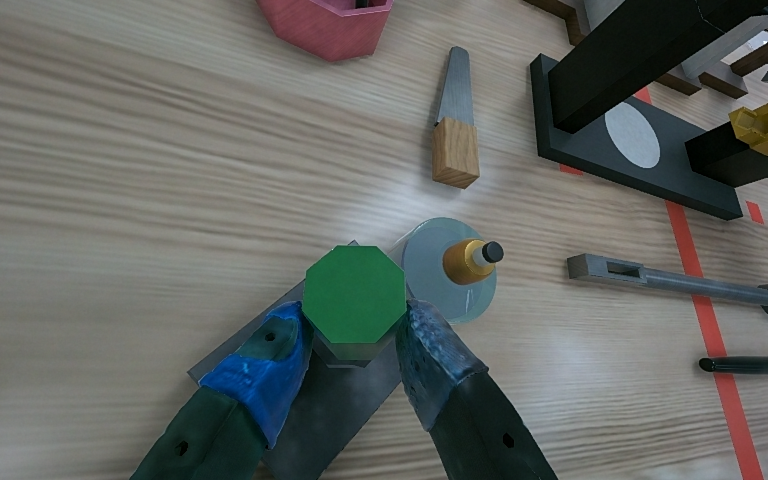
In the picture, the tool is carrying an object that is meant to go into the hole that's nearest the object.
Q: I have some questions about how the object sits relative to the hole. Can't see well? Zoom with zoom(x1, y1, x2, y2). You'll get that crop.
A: zoom(260, 240, 450, 430)
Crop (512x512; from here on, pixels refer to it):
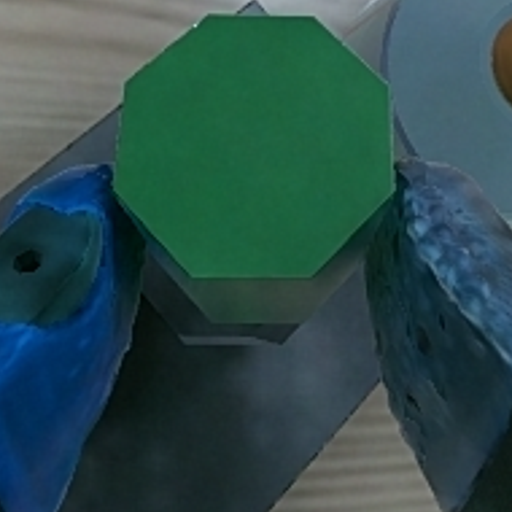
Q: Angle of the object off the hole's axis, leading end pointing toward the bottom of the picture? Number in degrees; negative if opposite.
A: 10.2
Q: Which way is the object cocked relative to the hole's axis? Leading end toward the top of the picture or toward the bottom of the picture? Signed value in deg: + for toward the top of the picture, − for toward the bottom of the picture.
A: -10.2
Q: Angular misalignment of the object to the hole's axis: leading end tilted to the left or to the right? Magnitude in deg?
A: right, 16.8°
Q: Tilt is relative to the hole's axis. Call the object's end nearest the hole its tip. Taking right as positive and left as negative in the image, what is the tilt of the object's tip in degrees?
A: 16.8°
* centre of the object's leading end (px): (262, 214)
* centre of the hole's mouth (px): (242, 220)
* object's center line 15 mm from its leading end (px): (259, 177)
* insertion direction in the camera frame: [-0.35, 0.28, 0.89]
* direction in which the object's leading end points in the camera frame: [-0.06, 0.47, 0.88]
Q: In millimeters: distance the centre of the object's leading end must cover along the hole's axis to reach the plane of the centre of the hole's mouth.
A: Hard to tell when looking along the axis: roughly 6 to 18 mm. A look from the side would settle it.
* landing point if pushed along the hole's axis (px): (242, 219)
